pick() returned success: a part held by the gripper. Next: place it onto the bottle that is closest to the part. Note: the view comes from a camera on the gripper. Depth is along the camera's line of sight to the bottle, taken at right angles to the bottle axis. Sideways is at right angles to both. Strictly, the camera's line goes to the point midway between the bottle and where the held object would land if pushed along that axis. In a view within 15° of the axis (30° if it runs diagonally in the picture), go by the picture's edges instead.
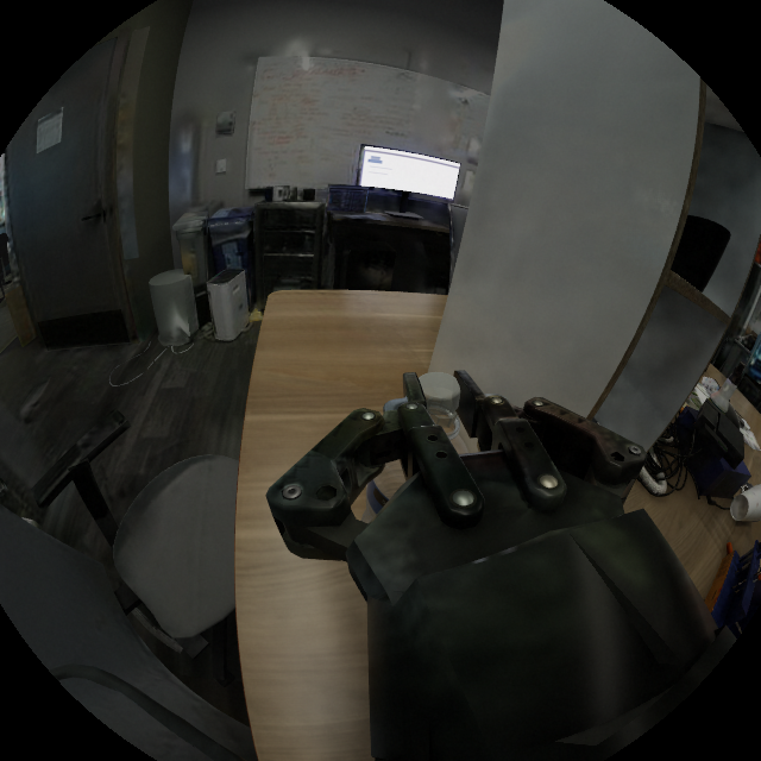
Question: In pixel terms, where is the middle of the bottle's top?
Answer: (441, 406)
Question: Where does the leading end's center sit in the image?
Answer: (436, 400)
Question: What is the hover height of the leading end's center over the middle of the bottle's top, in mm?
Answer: 4 mm
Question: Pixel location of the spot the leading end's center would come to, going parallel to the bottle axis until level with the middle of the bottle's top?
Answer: (435, 405)
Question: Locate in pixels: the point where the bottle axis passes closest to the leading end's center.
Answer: (443, 401)
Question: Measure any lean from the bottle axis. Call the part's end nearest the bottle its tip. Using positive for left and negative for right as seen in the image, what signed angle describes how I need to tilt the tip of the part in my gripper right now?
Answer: 10°
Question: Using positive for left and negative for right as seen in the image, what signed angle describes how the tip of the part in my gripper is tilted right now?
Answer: -10°
